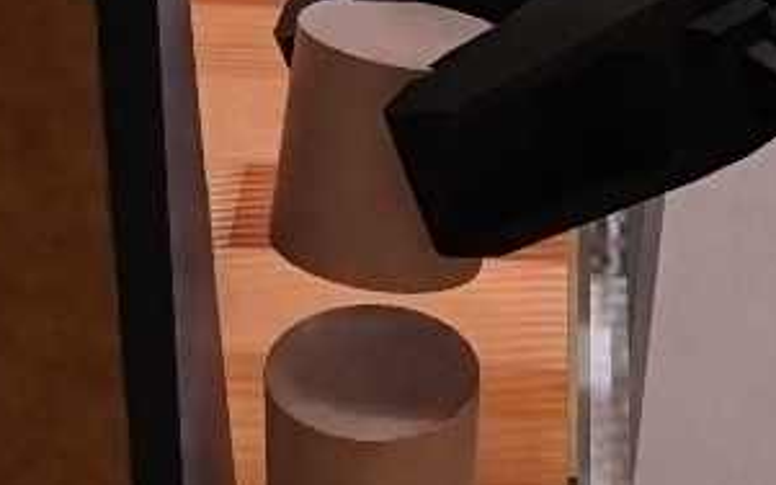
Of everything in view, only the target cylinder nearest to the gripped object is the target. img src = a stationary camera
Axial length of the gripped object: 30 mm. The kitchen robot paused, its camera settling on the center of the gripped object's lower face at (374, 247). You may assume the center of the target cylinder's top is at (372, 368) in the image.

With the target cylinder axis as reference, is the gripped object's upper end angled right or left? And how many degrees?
8 deg right
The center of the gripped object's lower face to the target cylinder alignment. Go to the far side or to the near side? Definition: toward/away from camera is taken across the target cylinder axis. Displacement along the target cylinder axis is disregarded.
near side
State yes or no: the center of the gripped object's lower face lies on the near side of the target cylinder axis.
no
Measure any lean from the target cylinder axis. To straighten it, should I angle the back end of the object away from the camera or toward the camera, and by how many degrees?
Toward the camera, 13 degrees
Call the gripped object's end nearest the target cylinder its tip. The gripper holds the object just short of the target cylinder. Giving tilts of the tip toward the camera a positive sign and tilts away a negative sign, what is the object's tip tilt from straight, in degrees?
+13°
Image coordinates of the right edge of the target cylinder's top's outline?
(482, 370)
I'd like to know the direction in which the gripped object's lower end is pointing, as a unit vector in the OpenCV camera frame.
[-0.14, 0.90, 0.41]
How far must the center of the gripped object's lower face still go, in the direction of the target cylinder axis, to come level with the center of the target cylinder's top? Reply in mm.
16.0 mm
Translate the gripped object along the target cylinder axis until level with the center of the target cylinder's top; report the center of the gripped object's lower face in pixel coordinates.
(373, 342)
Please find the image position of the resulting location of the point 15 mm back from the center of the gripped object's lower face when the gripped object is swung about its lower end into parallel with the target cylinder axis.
(376, 152)
